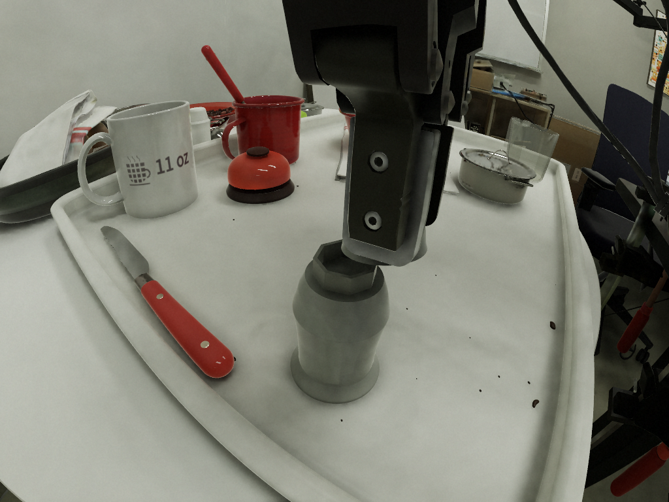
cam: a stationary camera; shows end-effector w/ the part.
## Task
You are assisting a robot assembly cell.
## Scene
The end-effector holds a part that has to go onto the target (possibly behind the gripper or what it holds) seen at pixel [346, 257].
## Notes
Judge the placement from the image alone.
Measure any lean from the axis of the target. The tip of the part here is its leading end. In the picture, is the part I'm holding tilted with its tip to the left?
No
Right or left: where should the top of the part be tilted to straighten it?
right
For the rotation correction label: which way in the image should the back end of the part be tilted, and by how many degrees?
Right, 8°
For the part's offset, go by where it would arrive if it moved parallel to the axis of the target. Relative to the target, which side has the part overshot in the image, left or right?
Right
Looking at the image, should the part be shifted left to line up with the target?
Yes
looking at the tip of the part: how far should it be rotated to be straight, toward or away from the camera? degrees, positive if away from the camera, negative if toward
+9°
